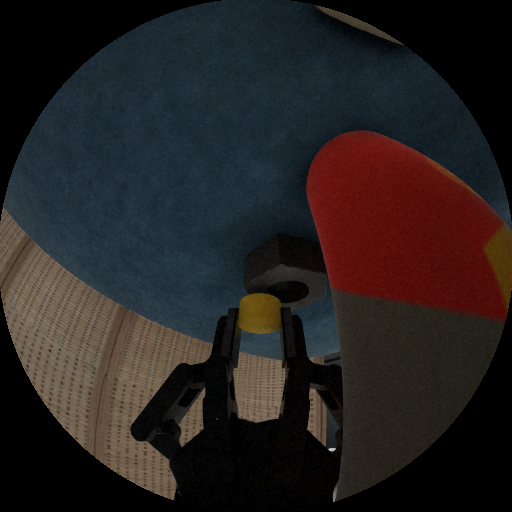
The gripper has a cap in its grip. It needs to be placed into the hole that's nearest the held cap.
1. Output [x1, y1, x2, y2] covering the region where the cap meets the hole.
[180, 180, 360, 360]
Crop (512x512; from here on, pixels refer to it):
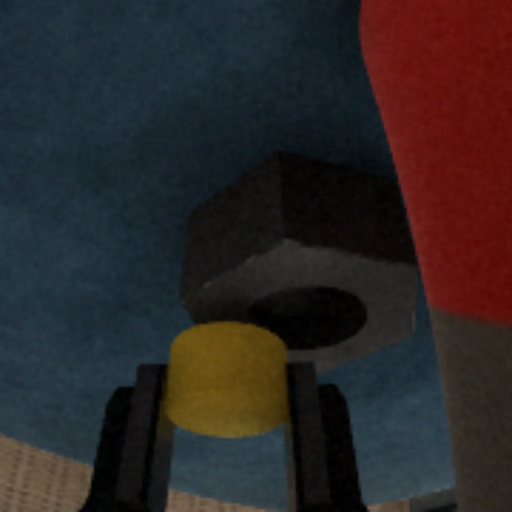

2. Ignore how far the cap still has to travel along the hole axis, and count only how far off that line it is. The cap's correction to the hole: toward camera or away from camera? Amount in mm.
Toward camera, 5 mm.

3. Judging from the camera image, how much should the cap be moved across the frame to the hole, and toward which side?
20 mm toward the right

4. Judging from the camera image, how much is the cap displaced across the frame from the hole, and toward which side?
20 mm toward the left

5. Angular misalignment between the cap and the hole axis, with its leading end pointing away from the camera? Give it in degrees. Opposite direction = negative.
+1

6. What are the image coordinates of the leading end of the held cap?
[228, 351]

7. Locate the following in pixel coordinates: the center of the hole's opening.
[306, 321]

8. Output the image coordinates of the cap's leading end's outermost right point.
[286, 350]

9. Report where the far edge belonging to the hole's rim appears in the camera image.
[302, 350]

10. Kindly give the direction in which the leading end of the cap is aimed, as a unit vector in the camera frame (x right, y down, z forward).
[0.05, -0.72, 0.69]

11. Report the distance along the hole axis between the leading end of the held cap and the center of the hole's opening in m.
0.005 m

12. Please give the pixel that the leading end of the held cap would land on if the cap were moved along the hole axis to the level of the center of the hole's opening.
[229, 333]

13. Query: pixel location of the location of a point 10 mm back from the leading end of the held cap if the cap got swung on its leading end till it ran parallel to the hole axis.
[227, 387]
